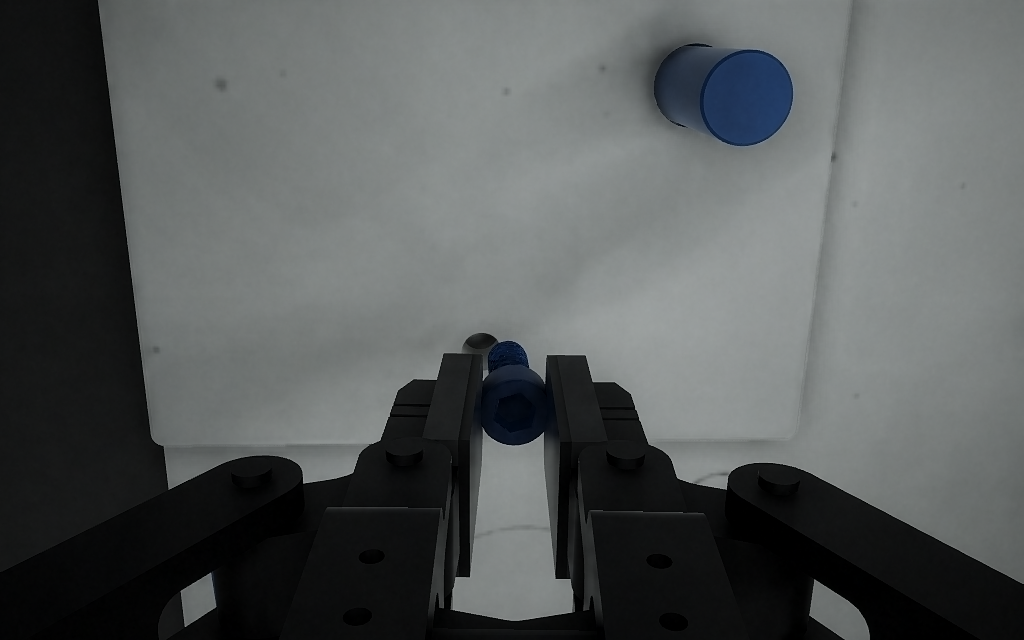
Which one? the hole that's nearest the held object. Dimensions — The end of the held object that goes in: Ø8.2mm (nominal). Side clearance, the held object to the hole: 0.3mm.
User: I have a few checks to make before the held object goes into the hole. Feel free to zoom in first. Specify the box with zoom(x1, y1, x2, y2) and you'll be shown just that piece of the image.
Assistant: zoom(430, 250, 610, 430)
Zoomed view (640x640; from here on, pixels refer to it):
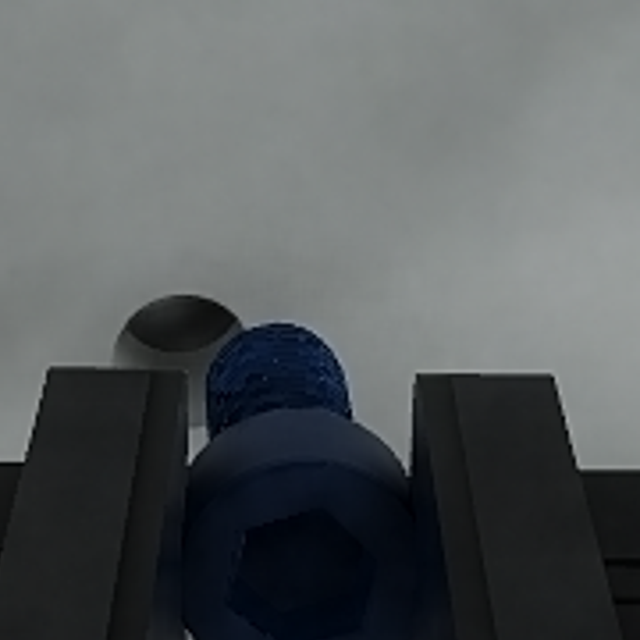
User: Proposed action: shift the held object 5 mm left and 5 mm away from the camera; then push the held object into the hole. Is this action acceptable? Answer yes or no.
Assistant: Yes. It's already straight, so go ahead.
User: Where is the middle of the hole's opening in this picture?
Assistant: (183, 363)
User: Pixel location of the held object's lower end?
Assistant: (275, 389)
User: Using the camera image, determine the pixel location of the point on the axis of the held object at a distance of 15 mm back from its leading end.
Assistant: (289, 486)
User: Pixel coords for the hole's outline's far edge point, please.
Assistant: (190, 428)
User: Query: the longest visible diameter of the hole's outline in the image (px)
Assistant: 140
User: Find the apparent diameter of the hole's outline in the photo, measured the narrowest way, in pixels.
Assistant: 131
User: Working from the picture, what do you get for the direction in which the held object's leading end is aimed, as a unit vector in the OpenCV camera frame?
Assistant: [-0.05, -0.30, 0.95]
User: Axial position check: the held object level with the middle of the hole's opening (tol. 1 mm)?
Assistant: No
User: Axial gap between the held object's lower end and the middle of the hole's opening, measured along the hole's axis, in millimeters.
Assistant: 19 mm
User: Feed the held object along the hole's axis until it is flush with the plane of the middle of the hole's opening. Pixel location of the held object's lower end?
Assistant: (260, 285)
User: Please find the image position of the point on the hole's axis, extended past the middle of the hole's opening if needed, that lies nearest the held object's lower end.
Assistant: (190, 473)
